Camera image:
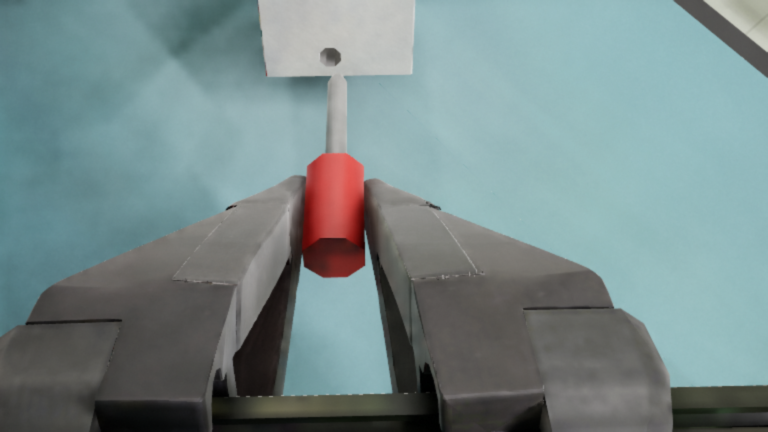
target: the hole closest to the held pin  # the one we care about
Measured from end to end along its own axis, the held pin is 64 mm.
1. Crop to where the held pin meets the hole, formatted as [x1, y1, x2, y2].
[240, 0, 420, 180]
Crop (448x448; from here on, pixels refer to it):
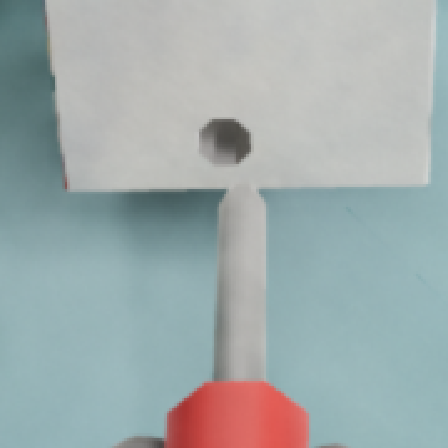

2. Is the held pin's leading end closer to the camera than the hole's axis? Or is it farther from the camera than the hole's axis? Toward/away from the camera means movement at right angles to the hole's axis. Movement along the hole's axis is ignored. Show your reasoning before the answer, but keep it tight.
Leading end at (243, 189), hole at (224, 142)
Gap along the axis ≈ 21.9 mm
Pushed straight in, it lands at (243, 85)
Its miss has a component of 58.1 px closer to the camera
Scale that way ≈ 7.44 px/mm
Offset = 58.1 / 7.44 = 7.8 mm
=> closer

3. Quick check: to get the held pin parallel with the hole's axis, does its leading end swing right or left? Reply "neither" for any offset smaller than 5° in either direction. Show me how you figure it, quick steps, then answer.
Leading end at (243, 189)
30 mm back along its center line: (239, 374)
If it were straight, that would be at (242, 363)
The difference has a component of 3.4 px left
At about 10.38 px/mm, that's 3.4 / 10.38 = 0.3 mm
Its rear end leans asin(0.3 / 30) = 1° that way, so its leading end points right
=> neither

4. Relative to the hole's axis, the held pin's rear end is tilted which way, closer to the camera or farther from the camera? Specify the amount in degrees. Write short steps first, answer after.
If it were straight, the held pin would be seen about 33° from end-on
It's seen about 36° from end-on
Its rear end leans 36 - 33 = 3° farther from the camera, so its leading end points closer to the camera
=> 3° farther

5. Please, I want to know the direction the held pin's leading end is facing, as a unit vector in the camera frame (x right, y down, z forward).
[-0.03, -0.73, 0.68]
